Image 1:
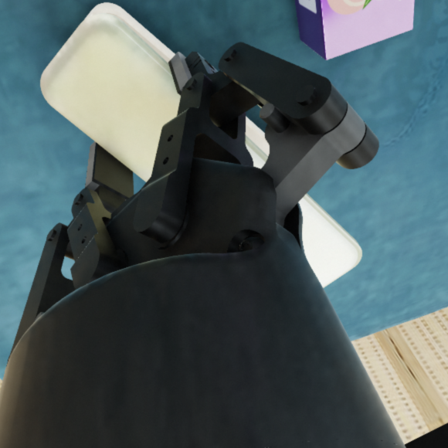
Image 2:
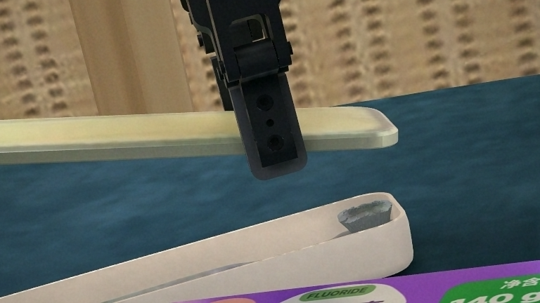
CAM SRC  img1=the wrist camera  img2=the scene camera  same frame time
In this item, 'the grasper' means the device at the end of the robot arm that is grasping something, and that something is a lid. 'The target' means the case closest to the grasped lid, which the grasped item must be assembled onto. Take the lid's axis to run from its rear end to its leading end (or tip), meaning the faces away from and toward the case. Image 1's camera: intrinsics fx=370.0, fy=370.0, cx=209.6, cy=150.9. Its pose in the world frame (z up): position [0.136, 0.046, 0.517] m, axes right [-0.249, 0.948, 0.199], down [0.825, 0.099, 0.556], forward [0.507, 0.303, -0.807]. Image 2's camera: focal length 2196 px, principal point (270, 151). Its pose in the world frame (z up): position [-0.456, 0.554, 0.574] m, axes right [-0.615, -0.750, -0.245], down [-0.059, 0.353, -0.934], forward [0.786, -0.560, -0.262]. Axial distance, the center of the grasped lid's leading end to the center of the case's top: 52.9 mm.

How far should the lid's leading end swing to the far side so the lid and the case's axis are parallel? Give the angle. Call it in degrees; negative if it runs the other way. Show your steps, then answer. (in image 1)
If it were straight, the lid would be seen about 41° from end-on
It's seen about 29° from end-on
Its rear end leans 41 - 29 = 12° to the near side, so its leading end points to the far side
=> -12
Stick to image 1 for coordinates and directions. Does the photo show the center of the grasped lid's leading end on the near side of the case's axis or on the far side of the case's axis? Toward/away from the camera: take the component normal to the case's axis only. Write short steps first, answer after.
Image 1: leading end at (219, 177), case at (204, 133)
Image 2: leading end at (139, 143), case at (163, 269)
Let g be the gap along the axis, d the offset away from image 1's camera, and s the offset to the right in image 1
s ≈ -0.2 mm
In image 1 it looks 25.3 mm out along the axis: 0.55 g + 0.84 d = 25.3
In image 2 it looks 49.9 mm out along the axis: 0.95 g + 0.14 d - 0.27 s = 49.9
Solving: g = 53.2 mm, d = -4.7 mm
=> Near side
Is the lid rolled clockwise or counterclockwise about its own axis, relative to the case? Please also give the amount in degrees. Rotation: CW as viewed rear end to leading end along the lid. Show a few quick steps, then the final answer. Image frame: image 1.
Across its leading end, its midline runs from (185, 208) to (256, 145)
Matched to the case, that would run from (185, 208) to (257, 145)
So it's rolled about 0°
=> 0 degrees
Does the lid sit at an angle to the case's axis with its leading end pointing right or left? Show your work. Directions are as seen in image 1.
Leading end at (219, 177)
10 mm back along its center line: (220, 187)
If it were straight, that would be at (224, 189)
The difference has a component of 2.3 px left
At about 1.94 px/mm, that's 2.3 / 1.94 = 1.2 mm
Its rear end leans asin(1.2 / 10) = 7° that way, so its leading end points right
=> Right
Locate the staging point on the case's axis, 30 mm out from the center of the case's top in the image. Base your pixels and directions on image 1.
(213, 159)
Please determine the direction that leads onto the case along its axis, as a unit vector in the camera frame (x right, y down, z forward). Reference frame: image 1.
[-0.20, -0.56, 0.81]
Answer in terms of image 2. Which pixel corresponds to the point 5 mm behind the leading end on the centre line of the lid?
(139, 130)
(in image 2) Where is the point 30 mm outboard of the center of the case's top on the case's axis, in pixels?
(144, 199)
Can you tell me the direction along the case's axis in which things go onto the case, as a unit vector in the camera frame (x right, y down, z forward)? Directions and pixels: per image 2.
[0.24, 0.93, 0.26]
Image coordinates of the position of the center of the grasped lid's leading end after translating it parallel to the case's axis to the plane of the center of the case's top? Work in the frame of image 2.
(174, 268)
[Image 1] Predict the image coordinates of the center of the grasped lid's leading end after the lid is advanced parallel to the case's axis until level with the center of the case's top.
(202, 128)
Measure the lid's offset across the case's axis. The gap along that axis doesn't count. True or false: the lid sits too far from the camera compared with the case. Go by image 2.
False
